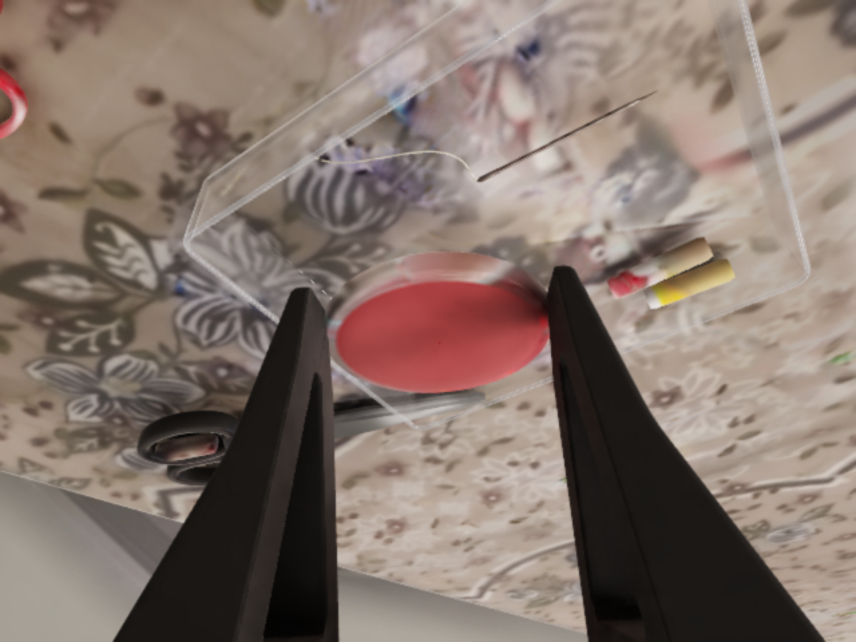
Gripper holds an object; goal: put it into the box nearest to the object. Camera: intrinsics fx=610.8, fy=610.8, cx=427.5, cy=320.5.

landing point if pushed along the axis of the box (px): [436, 300]

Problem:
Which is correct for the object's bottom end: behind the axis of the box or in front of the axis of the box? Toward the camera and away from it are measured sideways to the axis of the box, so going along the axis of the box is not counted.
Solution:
behind
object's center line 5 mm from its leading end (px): [439, 340]
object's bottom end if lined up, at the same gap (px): [516, 282]
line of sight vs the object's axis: 57°
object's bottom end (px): [437, 320]
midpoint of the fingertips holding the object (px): [433, 289]
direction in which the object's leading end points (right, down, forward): [-0.06, -0.83, 0.55]
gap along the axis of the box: 5.9 mm
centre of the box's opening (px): [512, 262]
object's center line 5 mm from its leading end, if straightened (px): [438, 338]

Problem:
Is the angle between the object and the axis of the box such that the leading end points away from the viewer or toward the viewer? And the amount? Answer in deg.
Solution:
toward, 9°
